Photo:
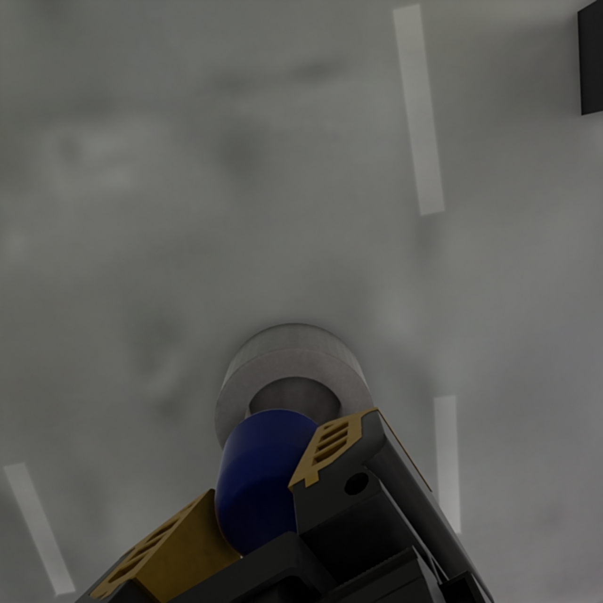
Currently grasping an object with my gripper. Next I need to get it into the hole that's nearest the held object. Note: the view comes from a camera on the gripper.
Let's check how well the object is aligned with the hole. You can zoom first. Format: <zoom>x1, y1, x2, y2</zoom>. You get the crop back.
<zoom>120, 323, 400, 603</zoom>
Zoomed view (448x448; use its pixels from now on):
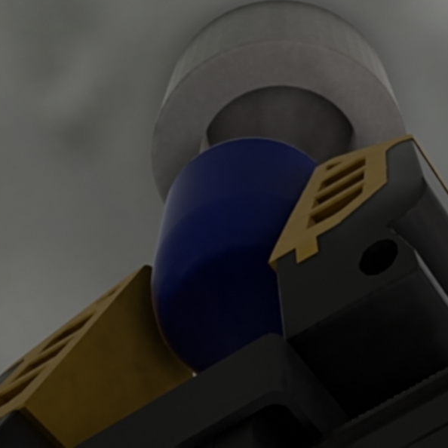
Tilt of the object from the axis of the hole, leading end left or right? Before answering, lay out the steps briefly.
Leading end at (251, 211)
30 mm back along its center line: (251, 291)
If it were straight, that would be at (247, 292)
The difference has a component of 3.9 px right
At about 4.63 px/mm, that's 3.9 / 4.63 = 0.8 mm
Its rear end leans asin(0.8 / 30) = 2° that way, so its leading end points left
=> left
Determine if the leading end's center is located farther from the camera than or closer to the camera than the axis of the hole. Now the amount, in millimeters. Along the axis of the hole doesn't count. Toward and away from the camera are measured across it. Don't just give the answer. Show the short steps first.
Leading end at (251, 211), hole at (280, 159)
Gap along the axis ≈ 16.7 mm
Pushed straight in, it lands at (253, 176)
Its miss has a component of 16.7 px farther from the camera
Scale that way ≈ 3.22 px/mm
Offset = 16.7 / 3.22 = 5.2 mm
=> farther, 5.2 mm
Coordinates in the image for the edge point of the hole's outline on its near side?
(281, 85)
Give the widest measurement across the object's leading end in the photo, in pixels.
169 px
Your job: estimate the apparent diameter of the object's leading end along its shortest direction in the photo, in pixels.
148 px
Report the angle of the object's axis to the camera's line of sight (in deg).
33°
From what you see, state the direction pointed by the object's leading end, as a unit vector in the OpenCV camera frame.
[-0.05, -0.25, 0.97]
